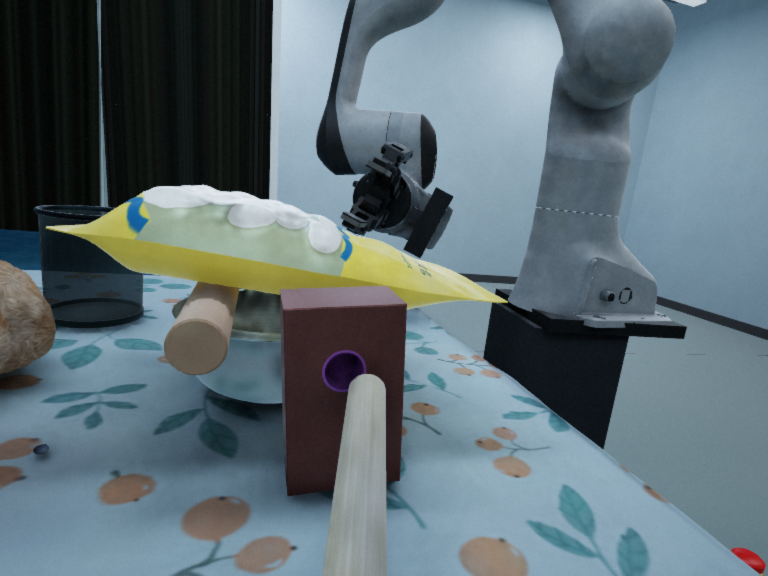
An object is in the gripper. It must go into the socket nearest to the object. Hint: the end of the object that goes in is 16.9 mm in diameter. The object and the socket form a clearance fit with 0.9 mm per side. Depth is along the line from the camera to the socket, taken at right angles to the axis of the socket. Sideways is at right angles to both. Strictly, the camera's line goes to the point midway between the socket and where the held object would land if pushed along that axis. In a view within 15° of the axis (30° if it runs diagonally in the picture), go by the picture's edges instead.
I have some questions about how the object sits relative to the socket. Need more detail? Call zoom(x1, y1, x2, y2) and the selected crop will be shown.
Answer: zoom(270, 330, 460, 520)
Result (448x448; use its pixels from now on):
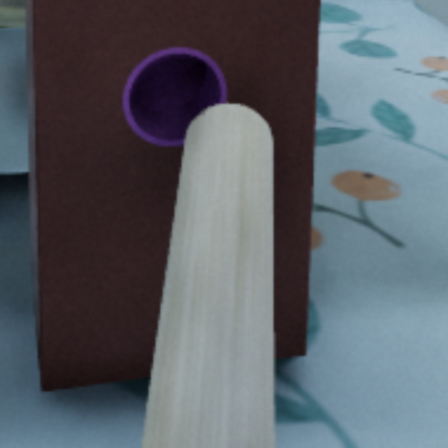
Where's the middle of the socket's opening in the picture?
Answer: [175, 97]
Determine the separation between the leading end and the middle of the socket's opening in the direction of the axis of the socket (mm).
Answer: 14
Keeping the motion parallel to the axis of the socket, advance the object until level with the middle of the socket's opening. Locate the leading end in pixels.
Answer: [214, 112]
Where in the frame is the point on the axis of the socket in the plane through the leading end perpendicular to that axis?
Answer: [187, 125]
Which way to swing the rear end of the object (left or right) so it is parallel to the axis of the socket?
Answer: right
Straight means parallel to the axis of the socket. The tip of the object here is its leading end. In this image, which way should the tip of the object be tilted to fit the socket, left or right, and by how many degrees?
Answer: Left, 14 degrees
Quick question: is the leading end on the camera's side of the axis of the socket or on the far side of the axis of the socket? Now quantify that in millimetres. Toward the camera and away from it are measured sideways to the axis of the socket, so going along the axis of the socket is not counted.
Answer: 7 mm to the far side
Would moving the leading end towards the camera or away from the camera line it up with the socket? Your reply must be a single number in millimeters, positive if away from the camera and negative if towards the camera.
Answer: -7
